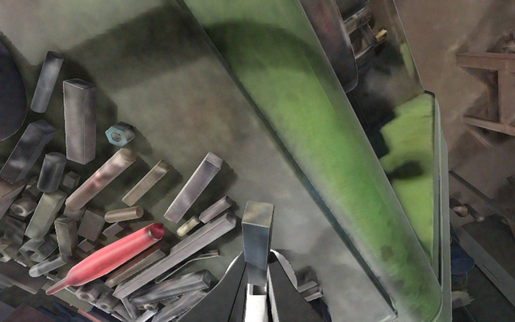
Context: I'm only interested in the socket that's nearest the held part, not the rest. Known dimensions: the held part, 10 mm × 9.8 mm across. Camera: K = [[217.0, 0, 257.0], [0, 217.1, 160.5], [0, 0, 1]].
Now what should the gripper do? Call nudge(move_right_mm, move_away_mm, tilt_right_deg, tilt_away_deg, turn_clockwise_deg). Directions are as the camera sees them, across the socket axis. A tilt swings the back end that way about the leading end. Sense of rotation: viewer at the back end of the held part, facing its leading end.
nudge(-0.7, 0.7, -6, 1, -9)
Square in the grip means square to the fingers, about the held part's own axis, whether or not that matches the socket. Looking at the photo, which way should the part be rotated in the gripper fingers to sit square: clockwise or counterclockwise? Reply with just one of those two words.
counterclockwise
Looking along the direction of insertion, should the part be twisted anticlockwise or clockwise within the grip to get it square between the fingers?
anticlockwise
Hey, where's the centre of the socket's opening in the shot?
(259, 284)
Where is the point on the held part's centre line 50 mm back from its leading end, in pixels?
(258, 226)
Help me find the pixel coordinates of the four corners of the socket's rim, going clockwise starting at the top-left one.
(250, 273), (268, 273), (268, 295), (249, 295)
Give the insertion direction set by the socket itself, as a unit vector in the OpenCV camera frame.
[0.11, 0.71, 0.69]
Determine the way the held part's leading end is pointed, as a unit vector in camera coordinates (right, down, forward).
[0.00, 0.72, 0.69]
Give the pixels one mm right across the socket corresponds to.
1.8
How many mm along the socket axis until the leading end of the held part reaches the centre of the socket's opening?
15.5 mm
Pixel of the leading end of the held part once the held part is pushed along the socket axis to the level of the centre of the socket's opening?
(260, 284)
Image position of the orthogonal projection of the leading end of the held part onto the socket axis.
(256, 274)
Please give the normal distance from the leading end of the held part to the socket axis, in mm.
1.0 mm
